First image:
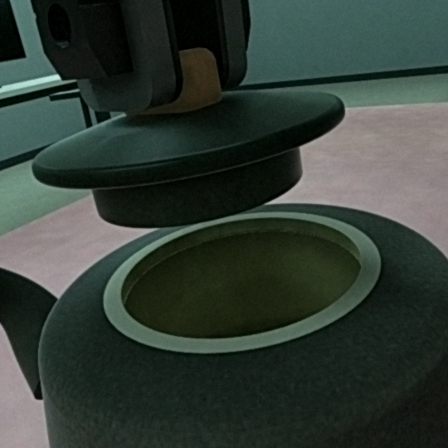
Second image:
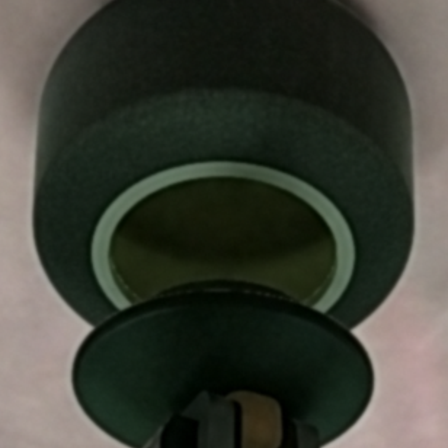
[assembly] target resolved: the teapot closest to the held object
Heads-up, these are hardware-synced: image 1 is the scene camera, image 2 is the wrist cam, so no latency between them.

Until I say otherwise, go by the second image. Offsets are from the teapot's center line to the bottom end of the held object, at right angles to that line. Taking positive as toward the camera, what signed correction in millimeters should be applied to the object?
+5.1 mm
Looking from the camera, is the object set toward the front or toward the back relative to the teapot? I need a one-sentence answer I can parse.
It is set toward the back.
